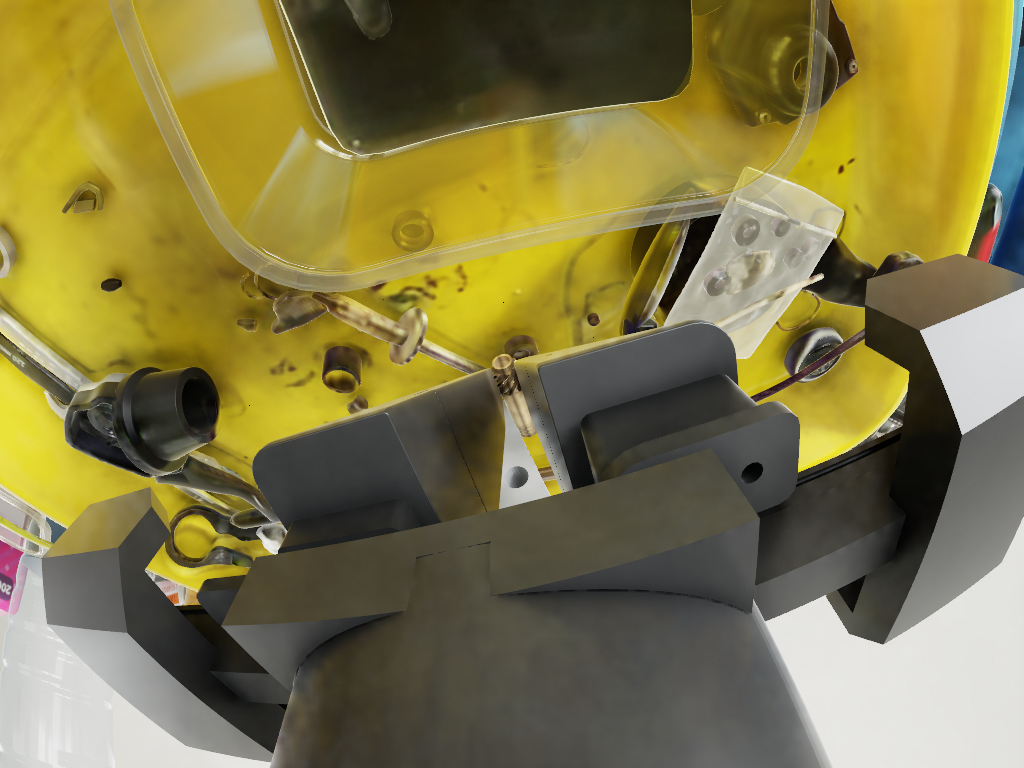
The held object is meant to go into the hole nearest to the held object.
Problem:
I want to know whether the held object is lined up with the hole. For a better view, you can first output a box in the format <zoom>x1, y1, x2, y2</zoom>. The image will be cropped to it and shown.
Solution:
<zoom>440, 340, 620, 520</zoom>
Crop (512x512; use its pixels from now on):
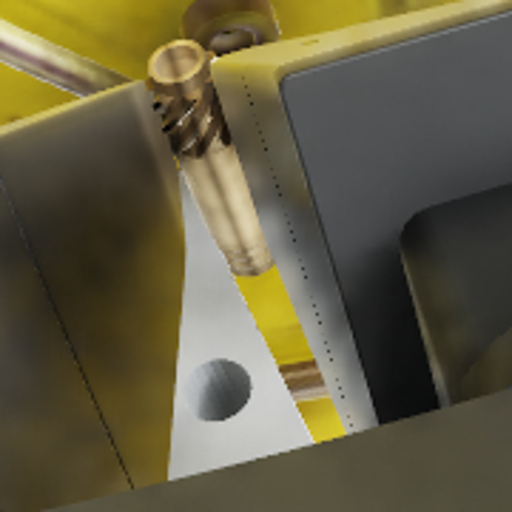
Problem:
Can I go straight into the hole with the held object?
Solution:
Not yet. Tilt the held object's tail end 4 deg nearer to the camera, pivoting on its leading end. Move the held object 10.3 mm to the left and 8.7 mm nearer to the camera. Then slide it straight in.
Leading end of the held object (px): (252, 253)
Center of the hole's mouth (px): (217, 390)
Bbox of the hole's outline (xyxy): [182, 359, 252, 421]
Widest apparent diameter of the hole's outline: 71 px
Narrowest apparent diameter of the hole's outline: 61 px
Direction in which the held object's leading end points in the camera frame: [0.25, 0.65, 0.71]
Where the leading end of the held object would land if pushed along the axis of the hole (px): (270, 301)
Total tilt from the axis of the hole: 4 deg
